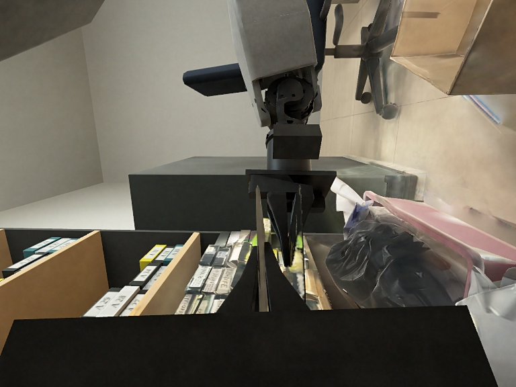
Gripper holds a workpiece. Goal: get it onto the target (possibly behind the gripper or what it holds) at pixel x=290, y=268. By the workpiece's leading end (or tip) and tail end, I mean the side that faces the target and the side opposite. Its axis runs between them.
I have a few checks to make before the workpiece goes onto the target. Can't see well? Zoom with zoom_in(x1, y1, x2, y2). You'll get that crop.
zoom_in(160, 70, 470, 380)
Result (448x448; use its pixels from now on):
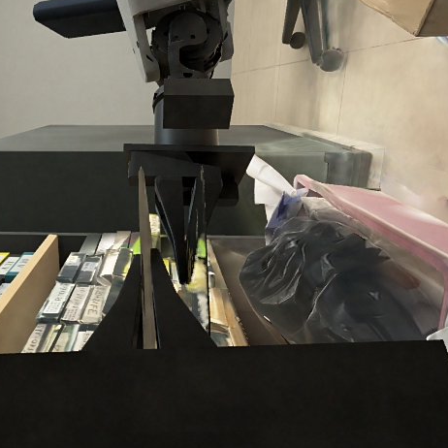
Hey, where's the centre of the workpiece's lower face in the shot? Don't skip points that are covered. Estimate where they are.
(152, 280)
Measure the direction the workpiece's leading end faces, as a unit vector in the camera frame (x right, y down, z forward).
[1.00, -0.05, -0.03]
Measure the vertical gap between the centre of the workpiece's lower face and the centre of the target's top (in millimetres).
23.4 mm
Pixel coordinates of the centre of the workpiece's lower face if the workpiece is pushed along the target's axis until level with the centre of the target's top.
(189, 281)
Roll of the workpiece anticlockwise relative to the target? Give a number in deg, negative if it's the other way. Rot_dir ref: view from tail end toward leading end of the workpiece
-13
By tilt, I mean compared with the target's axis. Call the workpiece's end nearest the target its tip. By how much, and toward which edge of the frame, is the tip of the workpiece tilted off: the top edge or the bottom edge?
3° toward the top edge
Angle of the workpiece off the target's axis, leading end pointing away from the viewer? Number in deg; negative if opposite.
0
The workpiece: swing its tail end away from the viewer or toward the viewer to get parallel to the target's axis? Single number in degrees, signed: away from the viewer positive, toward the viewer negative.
0
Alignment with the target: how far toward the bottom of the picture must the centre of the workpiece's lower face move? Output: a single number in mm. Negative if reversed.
3.6
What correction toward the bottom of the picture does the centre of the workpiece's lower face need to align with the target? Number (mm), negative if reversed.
3.6
